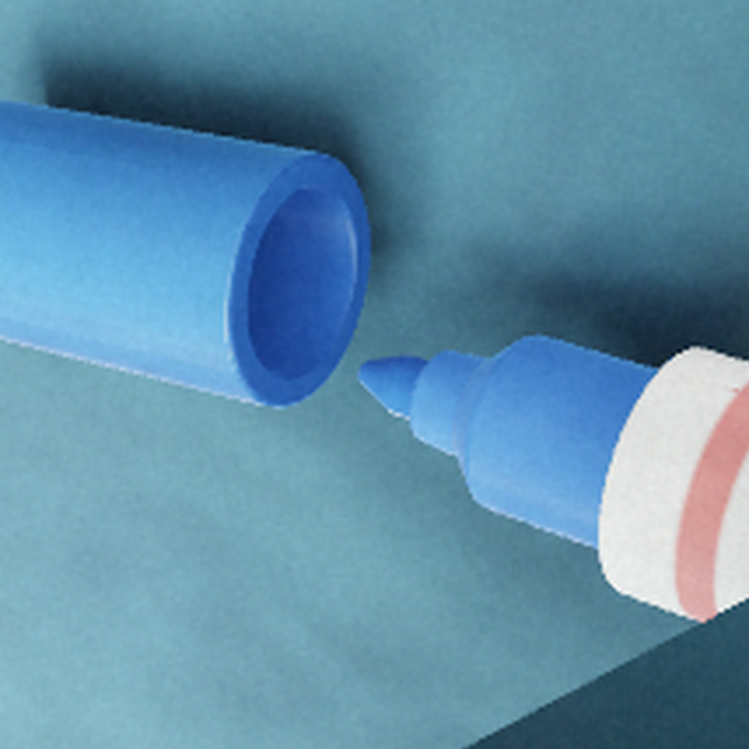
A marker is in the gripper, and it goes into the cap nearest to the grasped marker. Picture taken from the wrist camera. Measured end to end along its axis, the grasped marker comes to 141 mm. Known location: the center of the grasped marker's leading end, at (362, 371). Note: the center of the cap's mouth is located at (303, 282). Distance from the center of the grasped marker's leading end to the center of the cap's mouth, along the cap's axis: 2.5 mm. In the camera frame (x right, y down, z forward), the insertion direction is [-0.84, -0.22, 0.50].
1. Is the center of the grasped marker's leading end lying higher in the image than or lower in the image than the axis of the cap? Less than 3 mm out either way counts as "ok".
Lower

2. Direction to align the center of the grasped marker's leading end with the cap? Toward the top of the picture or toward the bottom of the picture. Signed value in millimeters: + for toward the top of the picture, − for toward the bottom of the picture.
5.5

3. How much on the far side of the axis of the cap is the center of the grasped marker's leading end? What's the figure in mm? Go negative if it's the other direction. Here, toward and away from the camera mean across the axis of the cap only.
6.8

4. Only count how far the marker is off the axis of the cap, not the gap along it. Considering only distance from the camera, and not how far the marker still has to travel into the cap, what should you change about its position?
Move it closer to the camera

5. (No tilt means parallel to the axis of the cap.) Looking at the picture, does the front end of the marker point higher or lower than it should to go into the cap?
higher

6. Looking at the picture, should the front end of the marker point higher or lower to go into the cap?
lower

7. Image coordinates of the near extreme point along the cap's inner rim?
(253, 270)

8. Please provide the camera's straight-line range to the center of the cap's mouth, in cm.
17.4 cm

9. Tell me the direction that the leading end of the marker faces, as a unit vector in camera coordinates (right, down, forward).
[-0.81, -0.30, 0.50]

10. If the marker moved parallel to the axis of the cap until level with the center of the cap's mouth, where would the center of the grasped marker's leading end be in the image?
(334, 364)
